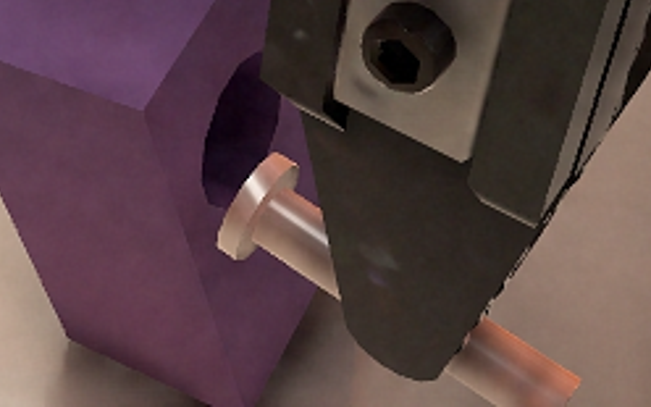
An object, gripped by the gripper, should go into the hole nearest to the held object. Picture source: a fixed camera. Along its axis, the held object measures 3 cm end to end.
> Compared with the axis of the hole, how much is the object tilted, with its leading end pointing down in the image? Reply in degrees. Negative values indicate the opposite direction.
-13
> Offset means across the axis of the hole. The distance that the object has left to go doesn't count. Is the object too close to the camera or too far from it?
Too close
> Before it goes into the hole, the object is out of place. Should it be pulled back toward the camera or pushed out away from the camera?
Pushed out
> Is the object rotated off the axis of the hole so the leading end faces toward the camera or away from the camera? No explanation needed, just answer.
Toward
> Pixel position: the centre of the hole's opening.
[243, 130]
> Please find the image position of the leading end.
[249, 200]
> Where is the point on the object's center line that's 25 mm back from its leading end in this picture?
[506, 371]
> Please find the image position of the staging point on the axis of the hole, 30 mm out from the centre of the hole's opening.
[556, 238]
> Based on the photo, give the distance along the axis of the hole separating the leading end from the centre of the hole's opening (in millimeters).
6.0 mm
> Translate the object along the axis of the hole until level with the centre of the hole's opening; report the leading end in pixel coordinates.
[190, 178]
